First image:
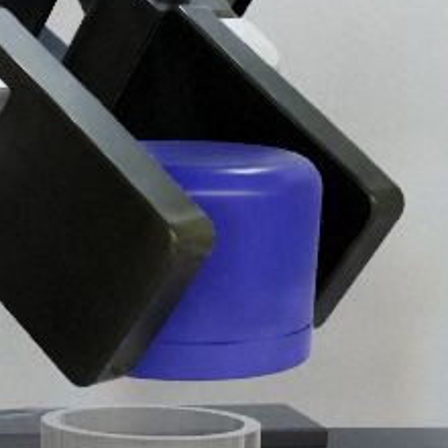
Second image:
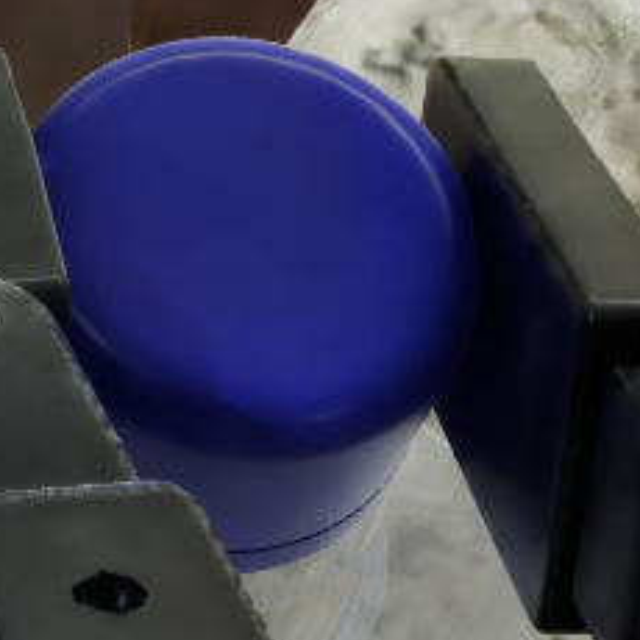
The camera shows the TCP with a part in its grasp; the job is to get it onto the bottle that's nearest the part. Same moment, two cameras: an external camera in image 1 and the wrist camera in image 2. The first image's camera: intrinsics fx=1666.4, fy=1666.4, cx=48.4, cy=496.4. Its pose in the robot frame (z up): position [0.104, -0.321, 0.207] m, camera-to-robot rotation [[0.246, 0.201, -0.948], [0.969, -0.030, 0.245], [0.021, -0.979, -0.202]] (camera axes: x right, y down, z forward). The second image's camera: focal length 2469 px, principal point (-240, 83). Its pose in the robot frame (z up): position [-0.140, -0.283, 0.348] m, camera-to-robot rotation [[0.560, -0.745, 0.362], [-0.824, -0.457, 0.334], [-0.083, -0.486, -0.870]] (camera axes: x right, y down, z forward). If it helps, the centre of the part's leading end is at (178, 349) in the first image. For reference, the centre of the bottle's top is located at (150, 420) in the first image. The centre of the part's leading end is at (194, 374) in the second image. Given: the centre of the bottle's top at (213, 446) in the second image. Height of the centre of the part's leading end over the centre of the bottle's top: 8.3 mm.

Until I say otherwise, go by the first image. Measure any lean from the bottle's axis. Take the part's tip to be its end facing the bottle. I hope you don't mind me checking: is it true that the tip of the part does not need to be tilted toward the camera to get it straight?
No

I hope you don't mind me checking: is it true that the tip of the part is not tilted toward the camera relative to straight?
Yes

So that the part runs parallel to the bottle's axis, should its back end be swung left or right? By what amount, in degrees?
0°

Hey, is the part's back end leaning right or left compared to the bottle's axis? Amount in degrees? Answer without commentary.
0°
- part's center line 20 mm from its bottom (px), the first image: (184, 172)
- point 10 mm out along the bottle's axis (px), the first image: (153, 334)
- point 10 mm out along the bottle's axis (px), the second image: (224, 394)
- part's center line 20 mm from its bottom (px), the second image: (244, 232)
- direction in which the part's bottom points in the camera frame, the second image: [-0.01, 0.55, 0.84]
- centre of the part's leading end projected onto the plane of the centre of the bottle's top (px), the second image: (186, 418)
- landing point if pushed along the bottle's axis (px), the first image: (175, 421)
